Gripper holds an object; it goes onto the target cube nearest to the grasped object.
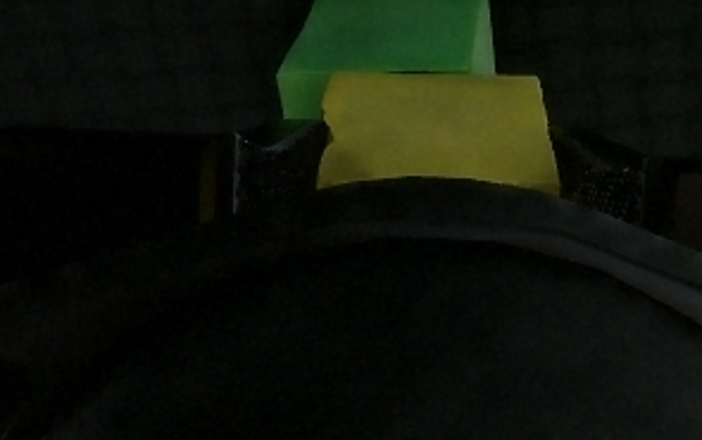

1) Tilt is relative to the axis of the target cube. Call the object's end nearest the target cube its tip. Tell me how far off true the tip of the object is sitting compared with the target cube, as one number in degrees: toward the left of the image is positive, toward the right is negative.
4°
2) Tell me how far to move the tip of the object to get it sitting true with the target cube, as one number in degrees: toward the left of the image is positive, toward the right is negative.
-4°
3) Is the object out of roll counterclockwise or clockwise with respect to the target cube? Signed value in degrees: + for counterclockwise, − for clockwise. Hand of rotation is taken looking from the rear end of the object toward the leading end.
-7
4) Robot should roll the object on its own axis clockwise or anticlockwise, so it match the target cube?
anticlockwise
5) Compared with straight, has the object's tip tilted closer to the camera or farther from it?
Farther from the camera.
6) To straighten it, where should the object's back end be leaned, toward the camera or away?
It should be leaned away from the camera.
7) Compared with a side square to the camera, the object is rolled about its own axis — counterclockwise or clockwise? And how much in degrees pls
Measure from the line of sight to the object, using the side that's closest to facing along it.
0 degrees
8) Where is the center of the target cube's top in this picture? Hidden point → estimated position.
[382, 153]
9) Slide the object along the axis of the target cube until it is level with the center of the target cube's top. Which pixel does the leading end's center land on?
[436, 144]
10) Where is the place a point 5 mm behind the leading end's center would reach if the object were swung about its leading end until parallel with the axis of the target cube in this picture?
[430, 177]
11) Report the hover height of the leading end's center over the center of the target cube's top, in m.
0.004
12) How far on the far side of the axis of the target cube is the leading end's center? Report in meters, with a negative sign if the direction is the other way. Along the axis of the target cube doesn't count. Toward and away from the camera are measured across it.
-0.005
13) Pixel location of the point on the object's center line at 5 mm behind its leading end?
[433, 173]
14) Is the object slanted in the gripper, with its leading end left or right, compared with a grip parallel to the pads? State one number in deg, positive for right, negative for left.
0
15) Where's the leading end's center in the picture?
[433, 158]
